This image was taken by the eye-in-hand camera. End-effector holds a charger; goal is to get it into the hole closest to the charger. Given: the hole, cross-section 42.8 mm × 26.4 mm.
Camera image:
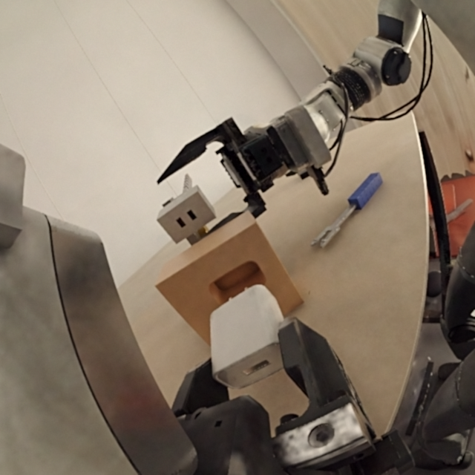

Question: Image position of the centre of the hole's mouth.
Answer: (237, 284)
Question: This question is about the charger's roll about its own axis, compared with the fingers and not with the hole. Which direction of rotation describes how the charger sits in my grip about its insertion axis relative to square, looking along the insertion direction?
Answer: Counterclockwise
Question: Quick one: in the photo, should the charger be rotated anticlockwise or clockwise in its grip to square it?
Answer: It should be rotated clockwise in its grip.
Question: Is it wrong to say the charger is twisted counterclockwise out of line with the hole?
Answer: No
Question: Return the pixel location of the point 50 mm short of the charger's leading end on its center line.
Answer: (252, 352)
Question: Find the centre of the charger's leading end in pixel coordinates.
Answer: (240, 294)
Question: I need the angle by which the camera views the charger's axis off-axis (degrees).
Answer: 38°
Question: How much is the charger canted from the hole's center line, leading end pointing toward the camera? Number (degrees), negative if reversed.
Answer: 6
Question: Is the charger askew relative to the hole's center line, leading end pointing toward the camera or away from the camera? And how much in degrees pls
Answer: toward, 6°
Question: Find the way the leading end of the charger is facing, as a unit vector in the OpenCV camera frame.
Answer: [-0.11, -0.39, 0.91]
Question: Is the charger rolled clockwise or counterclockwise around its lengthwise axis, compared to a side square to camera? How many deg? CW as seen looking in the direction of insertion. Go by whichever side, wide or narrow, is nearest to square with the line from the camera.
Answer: counterclockwise, 27°
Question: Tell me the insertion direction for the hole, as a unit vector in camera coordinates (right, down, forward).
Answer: [-0.10, -0.30, 0.95]
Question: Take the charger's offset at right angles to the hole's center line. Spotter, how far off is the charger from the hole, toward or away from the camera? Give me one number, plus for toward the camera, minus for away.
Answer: +5.1 mm
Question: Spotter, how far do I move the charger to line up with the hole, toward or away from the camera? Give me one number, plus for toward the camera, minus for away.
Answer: -5.1 mm
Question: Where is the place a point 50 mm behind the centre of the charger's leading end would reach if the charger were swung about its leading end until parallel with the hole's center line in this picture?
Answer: (251, 345)
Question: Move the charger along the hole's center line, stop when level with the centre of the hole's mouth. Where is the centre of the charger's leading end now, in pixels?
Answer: (236, 278)
